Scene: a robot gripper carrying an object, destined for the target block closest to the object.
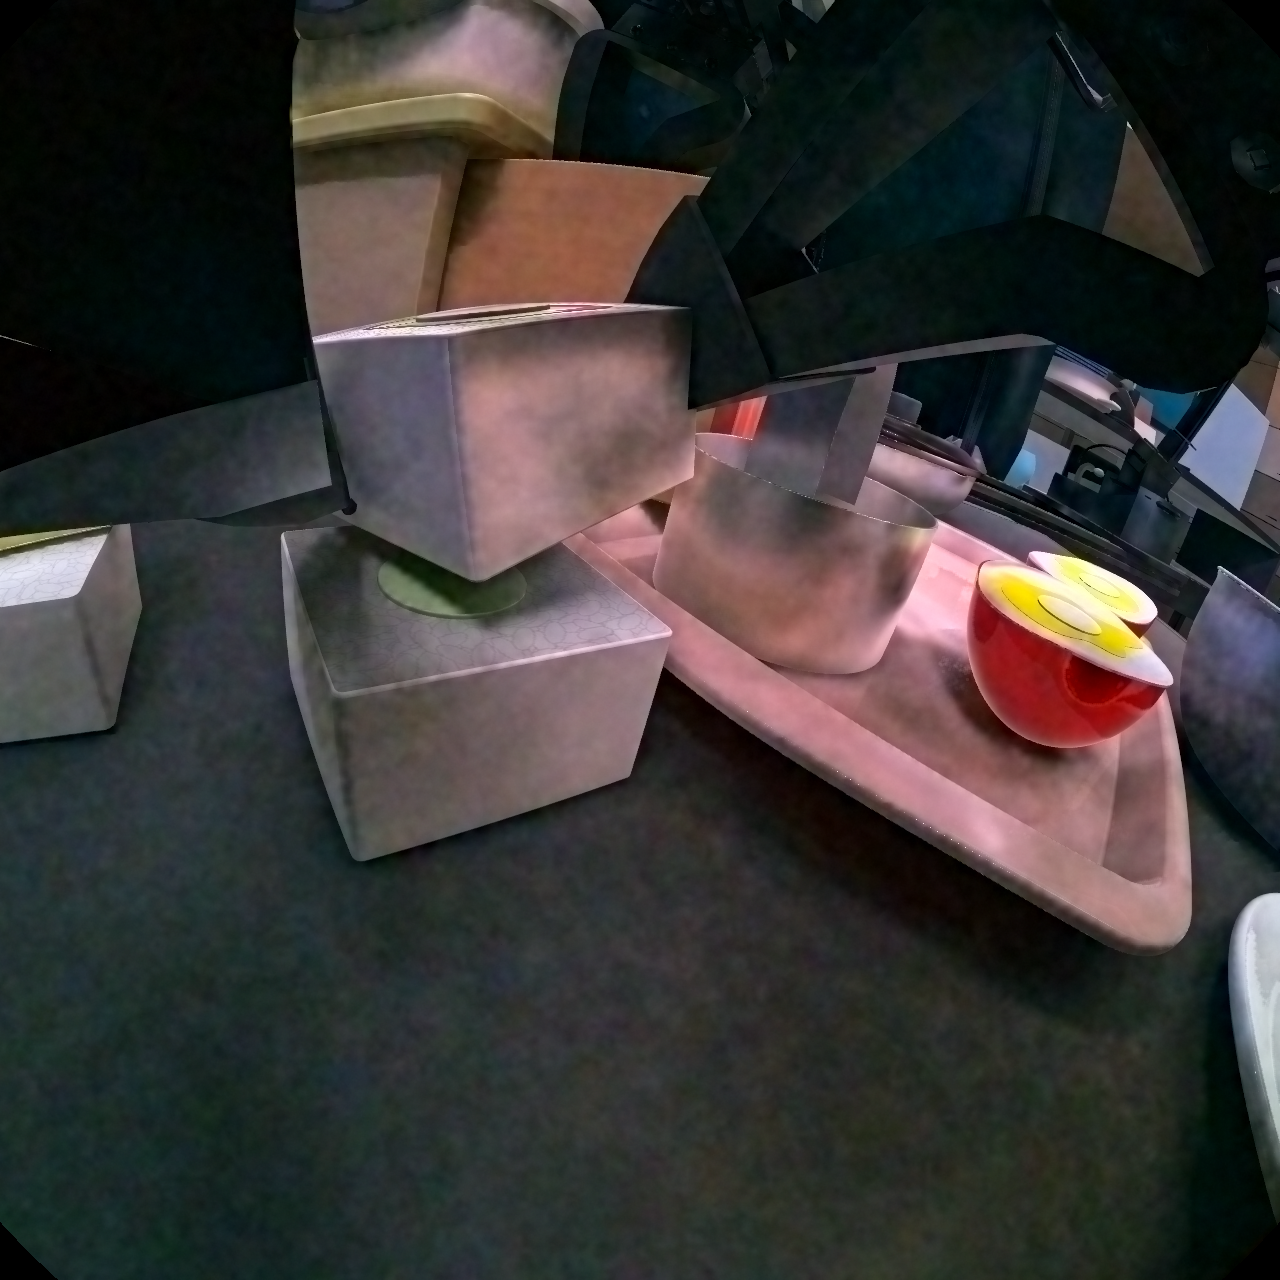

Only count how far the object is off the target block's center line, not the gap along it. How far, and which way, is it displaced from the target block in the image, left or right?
3.6 mm right
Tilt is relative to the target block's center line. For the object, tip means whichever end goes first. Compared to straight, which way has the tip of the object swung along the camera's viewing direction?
Away from the camera
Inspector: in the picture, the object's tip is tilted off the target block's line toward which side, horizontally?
Right
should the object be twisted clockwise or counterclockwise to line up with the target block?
clockwise
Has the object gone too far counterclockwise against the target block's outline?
Yes
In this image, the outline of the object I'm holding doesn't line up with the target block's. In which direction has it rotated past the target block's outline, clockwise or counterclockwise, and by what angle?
Counterclockwise, 15°.
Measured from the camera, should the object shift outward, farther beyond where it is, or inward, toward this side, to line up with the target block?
Inward
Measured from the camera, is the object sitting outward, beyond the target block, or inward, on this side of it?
Outward
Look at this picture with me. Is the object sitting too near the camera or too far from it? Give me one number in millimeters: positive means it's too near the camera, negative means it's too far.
-12.0 mm
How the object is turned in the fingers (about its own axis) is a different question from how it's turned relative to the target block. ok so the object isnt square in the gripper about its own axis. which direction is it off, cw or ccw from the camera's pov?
ccw
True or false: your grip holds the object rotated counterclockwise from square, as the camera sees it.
True
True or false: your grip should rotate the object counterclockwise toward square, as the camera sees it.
False
